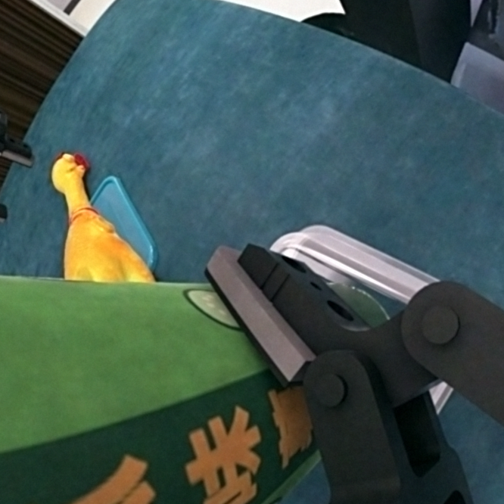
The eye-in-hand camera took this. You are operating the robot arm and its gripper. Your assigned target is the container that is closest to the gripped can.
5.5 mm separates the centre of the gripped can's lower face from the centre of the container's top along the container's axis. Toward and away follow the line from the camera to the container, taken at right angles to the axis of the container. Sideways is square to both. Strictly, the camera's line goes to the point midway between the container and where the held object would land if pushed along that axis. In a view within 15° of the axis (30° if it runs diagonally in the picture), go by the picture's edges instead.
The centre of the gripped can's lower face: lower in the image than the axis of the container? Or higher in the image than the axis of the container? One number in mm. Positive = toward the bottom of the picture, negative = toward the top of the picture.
+1.3
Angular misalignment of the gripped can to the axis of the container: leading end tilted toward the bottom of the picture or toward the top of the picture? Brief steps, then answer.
Leading end at (333, 347)
50 mm back along its center line: (287, 368)
If it were straight, that would be at (293, 361)
The difference has a component of 5.3 px toward the bottom of the picture
At about 2.62 px/mm, that's 5.3 / 2.62 = 2.0 mm
Its rear end leans asin(2.0 / 50) = 2° that way, so its leading end points toward the top of the picture
Answer: up
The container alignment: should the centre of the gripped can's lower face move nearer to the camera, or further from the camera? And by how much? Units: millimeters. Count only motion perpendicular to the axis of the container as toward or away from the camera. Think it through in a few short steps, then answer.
Leading end at (333, 347), container at (329, 345)
Gap along the axis ≈ 5.5 mm
Pushed straight on, it lands at (336, 345)
Its miss has a component of 6.6 px nearer to the camera
Scale that way ≈ 1.82 px/mm
Offset = 6.6 / 1.82 = 3.6 mm
Answer: 3.6 mm further
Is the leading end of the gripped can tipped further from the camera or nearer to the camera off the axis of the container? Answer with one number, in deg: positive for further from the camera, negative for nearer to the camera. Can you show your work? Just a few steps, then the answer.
If it were straight, the gripped can would be seen about 19° from end-on
It's seen about 23° from end-on
Its rear end leans 23 - 19 = 4° further from the camera, so its leading end points nearer to the camera
Answer: -4
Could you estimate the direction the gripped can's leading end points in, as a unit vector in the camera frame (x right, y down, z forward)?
[0.37, 0.10, 0.93]
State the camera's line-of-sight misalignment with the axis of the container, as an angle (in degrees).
19
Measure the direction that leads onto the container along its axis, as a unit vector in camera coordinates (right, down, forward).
[0.32, 0.16, 0.93]
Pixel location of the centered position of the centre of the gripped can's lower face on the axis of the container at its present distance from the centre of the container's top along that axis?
(326, 346)
